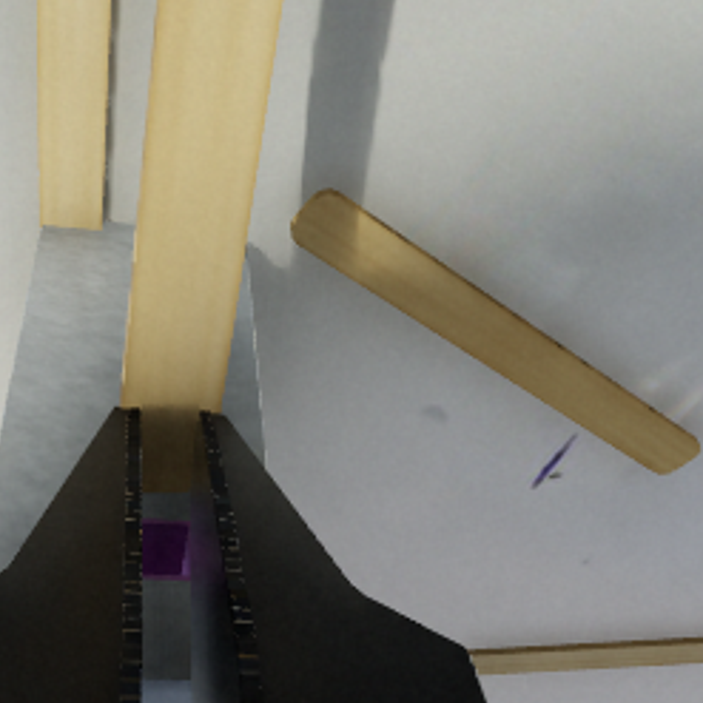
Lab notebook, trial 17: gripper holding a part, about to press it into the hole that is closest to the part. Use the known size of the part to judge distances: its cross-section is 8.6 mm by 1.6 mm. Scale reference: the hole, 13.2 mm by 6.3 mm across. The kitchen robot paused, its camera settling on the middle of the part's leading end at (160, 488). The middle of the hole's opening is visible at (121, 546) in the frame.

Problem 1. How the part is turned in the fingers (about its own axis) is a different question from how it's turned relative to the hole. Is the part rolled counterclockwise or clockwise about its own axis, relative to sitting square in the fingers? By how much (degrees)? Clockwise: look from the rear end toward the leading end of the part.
7 deg counterclockwise
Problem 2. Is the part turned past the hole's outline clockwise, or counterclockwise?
counterclockwise
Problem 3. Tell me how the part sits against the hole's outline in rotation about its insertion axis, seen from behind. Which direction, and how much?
Counterclockwise, 7 degrees
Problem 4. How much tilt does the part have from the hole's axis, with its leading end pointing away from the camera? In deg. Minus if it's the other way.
-14
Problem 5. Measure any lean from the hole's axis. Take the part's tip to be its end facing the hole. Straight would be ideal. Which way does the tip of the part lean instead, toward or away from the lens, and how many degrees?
Toward the lens, 14°
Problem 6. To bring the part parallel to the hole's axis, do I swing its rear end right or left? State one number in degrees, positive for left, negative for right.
0
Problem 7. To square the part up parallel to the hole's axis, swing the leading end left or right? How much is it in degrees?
0 deg
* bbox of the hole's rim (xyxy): [48, 518, 189, 576]
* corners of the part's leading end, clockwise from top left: (115, 482), (202, 482), (205, 493), (116, 493)
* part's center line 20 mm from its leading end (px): (185, 282)
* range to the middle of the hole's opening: 9.2 cm
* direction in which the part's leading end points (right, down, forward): [-0.14, 0.87, 0.47]
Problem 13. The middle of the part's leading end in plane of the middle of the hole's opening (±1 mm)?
no
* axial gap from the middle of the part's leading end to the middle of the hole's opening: 0.92 cm
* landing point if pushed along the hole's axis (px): (152, 551)
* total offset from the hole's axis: 0.31 cm
